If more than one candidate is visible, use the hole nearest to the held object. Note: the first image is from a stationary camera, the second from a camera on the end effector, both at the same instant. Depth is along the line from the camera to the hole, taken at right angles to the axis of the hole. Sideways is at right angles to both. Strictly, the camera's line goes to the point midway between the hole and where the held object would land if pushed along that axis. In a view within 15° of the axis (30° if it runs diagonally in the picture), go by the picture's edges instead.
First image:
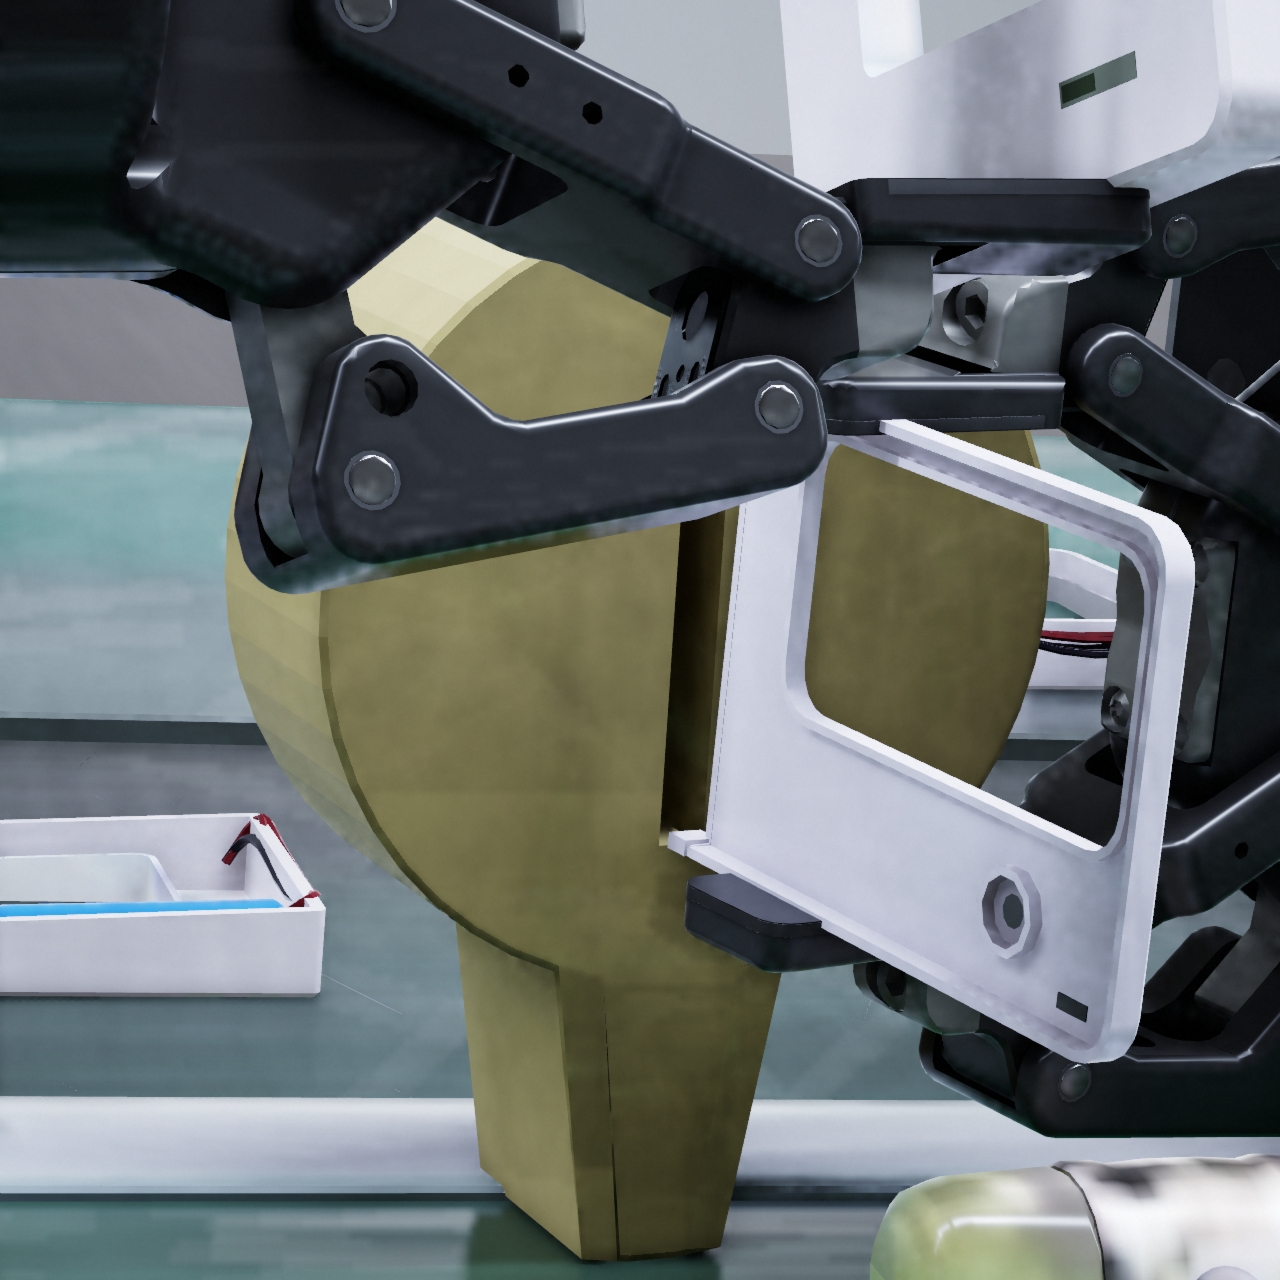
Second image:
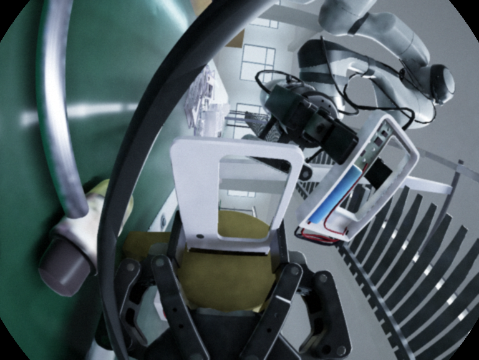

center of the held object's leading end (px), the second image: (227, 250)
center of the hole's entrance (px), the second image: (227, 251)
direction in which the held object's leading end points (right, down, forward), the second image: [-0.09, 0.77, 0.64]
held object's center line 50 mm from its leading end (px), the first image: (919, 701)
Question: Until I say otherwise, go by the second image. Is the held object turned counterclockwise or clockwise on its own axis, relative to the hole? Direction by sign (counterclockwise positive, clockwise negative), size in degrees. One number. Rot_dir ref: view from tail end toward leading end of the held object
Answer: -1
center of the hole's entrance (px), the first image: (697, 600)
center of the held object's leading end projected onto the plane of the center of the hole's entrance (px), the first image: (698, 601)
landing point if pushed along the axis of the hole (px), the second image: (227, 252)
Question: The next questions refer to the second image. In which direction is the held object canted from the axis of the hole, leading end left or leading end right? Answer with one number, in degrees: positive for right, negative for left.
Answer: 1
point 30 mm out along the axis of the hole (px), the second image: (230, 228)
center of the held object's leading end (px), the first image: (708, 606)
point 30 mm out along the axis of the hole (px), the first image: (794, 650)
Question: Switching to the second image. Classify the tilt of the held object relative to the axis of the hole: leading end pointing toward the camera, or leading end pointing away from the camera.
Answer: away
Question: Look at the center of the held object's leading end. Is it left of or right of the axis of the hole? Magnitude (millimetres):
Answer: 0 mm
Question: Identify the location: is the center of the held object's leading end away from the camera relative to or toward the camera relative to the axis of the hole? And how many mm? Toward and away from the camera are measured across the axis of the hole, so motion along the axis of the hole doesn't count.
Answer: 0 mm
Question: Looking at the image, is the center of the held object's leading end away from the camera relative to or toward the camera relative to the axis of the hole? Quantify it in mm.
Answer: 0 mm
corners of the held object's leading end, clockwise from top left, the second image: (188, 243), (267, 249), (267, 254), (187, 249)
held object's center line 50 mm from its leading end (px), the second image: (231, 211)
